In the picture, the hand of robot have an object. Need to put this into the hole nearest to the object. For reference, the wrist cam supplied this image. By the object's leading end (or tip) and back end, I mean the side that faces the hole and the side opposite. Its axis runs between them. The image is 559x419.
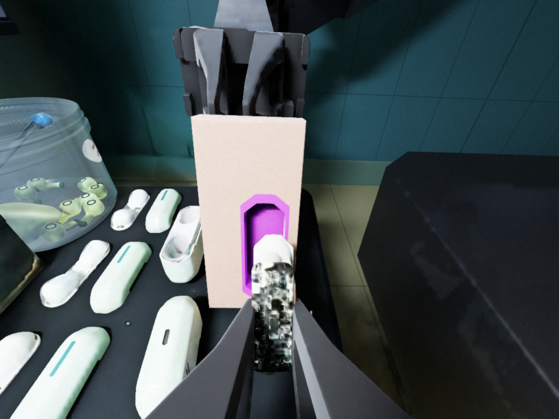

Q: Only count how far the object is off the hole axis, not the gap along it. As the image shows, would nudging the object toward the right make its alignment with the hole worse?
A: Yes
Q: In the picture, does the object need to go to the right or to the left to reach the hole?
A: It needs to go to the left.
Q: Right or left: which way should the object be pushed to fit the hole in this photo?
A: It should be pushed to the left.
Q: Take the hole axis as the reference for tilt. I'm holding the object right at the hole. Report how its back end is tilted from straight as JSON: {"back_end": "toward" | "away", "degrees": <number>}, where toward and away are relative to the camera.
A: {"back_end": "toward", "degrees": 16}
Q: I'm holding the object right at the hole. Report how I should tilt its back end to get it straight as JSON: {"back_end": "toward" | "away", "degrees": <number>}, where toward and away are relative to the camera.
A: {"back_end": "away", "degrees": 16}
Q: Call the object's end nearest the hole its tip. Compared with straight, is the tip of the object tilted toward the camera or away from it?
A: The tip is tilted 16° away from the camera.
